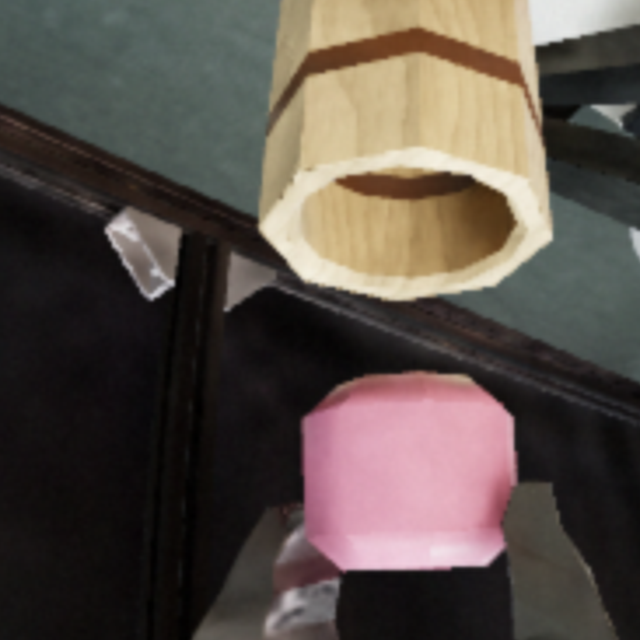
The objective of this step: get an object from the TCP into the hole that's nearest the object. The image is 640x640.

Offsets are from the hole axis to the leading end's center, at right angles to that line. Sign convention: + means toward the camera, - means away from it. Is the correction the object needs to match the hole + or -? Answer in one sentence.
The correction is -.

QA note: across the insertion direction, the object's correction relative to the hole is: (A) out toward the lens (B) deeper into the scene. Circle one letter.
B

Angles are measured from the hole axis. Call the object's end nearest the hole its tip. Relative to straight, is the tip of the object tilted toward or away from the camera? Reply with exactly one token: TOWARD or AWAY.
TOWARD

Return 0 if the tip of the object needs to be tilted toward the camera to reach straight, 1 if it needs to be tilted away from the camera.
1

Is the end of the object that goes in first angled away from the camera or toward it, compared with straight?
toward
